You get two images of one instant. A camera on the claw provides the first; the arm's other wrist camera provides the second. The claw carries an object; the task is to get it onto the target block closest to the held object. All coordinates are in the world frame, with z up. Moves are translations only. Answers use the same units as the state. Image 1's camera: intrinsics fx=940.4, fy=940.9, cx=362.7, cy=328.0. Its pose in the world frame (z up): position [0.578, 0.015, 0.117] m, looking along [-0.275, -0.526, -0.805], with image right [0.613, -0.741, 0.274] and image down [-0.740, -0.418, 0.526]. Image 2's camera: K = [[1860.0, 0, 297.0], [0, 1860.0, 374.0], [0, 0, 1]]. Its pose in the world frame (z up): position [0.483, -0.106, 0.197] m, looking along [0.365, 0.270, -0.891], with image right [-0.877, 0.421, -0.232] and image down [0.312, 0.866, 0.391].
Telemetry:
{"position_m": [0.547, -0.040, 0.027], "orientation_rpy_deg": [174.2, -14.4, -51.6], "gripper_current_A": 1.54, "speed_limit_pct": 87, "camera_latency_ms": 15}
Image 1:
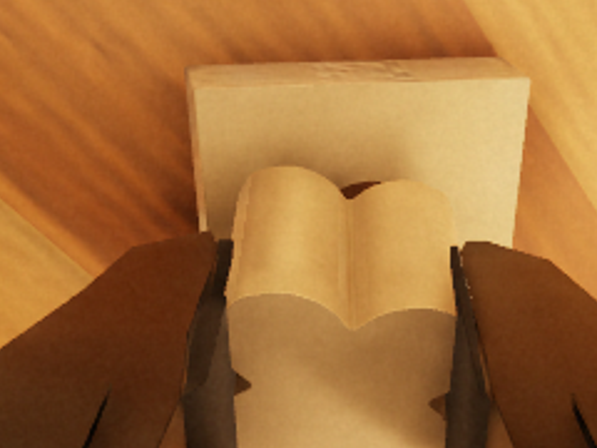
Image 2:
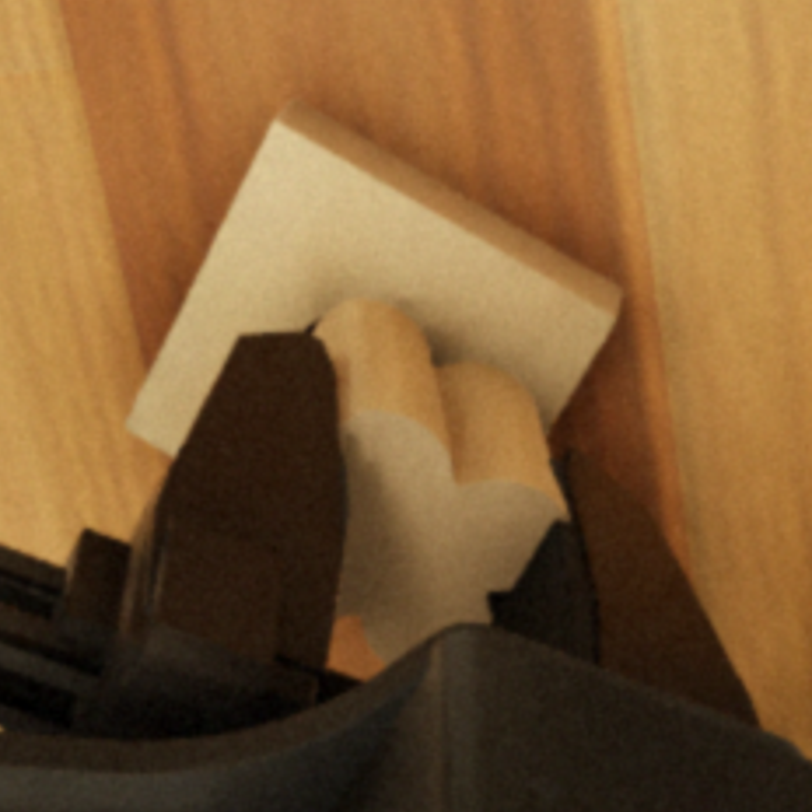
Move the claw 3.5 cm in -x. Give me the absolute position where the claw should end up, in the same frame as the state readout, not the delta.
[0.512, -0.040, 0.027]

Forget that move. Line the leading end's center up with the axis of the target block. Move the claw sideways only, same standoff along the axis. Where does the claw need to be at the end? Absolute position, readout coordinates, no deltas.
[0.550, -0.045, 0.027]
